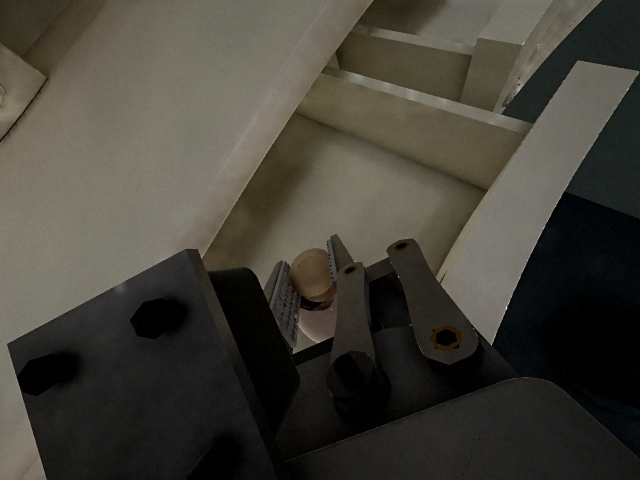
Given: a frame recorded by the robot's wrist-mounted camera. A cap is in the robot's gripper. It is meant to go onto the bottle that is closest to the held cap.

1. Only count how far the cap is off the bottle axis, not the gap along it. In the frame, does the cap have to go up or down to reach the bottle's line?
It has to go down in the frame.

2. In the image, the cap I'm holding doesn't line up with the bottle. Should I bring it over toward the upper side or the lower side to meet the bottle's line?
lower

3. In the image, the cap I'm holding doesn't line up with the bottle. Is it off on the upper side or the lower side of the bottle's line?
upper

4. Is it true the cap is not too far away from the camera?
Yes

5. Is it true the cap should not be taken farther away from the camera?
No

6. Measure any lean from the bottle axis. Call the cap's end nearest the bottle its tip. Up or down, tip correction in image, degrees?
Up 6°

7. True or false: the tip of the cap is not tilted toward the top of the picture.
True

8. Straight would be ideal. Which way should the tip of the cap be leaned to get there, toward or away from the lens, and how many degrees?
Away from the lens, 5°
